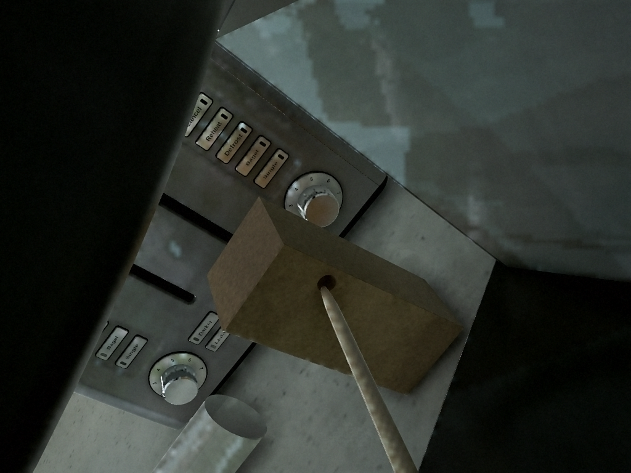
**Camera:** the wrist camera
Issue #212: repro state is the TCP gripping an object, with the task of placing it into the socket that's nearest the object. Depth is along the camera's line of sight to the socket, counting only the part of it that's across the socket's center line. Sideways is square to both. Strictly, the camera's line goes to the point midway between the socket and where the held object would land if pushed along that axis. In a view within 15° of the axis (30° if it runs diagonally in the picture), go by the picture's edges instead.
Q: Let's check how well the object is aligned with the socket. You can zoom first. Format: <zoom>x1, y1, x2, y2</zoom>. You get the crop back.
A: <zoom>280, 240, 380, 340</zoom>
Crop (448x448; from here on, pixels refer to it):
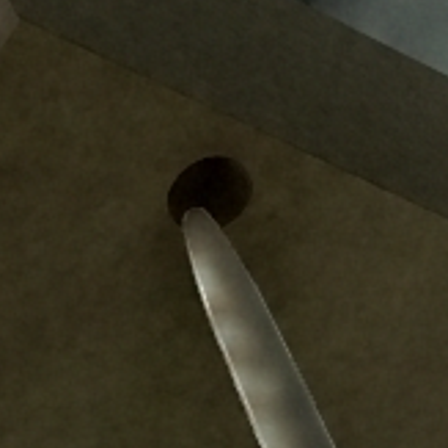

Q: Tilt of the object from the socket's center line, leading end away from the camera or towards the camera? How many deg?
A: Away, 4°

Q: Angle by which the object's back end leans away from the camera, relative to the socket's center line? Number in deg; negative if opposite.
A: -4

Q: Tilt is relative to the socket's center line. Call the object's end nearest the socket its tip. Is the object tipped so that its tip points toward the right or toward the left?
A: Its tip points toward the right.

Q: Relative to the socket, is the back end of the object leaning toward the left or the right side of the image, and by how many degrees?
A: Toward the left side, 3 degrees

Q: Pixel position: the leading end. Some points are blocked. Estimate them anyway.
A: (193, 215)

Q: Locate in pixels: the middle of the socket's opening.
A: (210, 194)

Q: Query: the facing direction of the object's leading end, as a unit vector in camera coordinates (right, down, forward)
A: [-0.23, -0.46, 0.86]

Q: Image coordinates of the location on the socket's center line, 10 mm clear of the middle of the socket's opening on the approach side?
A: (244, 254)

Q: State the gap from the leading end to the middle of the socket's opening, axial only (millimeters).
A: 1 mm

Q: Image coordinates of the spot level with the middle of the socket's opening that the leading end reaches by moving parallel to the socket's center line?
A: (189, 208)

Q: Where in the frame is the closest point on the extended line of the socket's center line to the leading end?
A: (214, 201)
